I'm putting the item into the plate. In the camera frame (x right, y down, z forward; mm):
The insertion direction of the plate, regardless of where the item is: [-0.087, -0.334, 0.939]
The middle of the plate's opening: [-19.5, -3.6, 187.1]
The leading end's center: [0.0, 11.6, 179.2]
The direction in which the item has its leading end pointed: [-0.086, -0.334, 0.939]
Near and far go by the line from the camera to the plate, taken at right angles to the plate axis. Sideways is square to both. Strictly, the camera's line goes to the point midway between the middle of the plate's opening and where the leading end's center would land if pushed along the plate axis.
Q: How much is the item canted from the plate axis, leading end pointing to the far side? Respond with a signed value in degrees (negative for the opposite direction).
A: 0.0
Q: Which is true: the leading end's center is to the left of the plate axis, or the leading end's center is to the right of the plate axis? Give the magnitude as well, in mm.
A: right, 17.3 mm
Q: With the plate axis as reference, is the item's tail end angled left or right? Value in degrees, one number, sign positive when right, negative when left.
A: -0.1
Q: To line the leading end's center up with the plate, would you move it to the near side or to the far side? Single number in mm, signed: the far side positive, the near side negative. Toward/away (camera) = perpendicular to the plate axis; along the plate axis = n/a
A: -13.1
